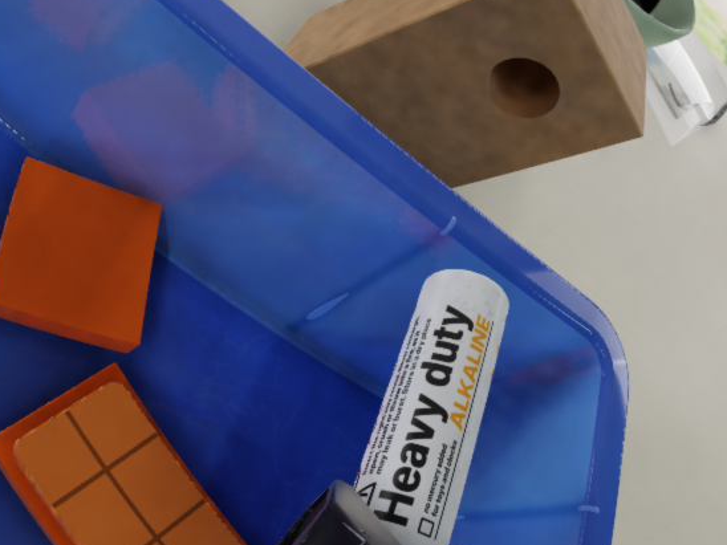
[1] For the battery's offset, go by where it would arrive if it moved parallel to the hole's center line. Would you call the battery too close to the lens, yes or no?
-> Yes
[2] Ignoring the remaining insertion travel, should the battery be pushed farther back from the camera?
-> Yes.
